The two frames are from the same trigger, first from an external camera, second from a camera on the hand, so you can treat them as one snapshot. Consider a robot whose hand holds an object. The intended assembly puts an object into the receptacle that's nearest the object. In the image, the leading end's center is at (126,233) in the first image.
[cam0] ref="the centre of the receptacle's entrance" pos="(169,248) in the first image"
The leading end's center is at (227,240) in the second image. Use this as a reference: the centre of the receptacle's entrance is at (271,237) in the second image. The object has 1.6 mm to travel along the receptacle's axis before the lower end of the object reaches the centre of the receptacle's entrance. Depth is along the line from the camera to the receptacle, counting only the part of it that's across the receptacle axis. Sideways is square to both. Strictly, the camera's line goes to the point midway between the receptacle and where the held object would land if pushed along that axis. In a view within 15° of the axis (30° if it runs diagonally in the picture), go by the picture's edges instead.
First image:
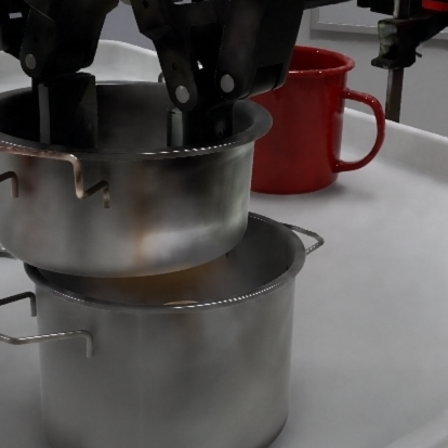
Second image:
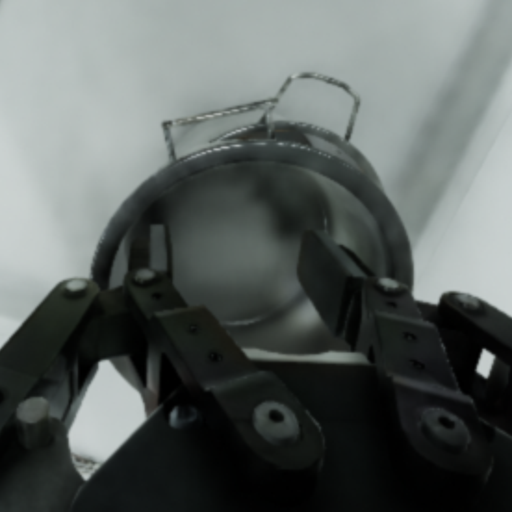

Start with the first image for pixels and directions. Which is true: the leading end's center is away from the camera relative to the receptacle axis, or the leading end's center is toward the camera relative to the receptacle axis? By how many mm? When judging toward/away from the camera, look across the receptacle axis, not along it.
away, 10.9 mm

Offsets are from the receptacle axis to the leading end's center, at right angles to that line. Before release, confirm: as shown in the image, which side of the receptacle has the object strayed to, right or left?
Left

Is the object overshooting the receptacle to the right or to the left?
left

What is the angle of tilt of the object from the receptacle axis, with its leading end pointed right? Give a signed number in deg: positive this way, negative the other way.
-0.3

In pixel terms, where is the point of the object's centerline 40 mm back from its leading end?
(124,126)

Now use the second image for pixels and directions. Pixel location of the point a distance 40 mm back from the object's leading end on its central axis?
(246,291)

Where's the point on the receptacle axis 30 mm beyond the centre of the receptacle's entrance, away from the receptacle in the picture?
(293,272)

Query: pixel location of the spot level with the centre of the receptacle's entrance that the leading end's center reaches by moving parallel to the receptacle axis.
(226,238)

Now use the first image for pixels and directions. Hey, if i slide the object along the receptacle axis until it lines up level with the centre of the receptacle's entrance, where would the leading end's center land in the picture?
(126,237)
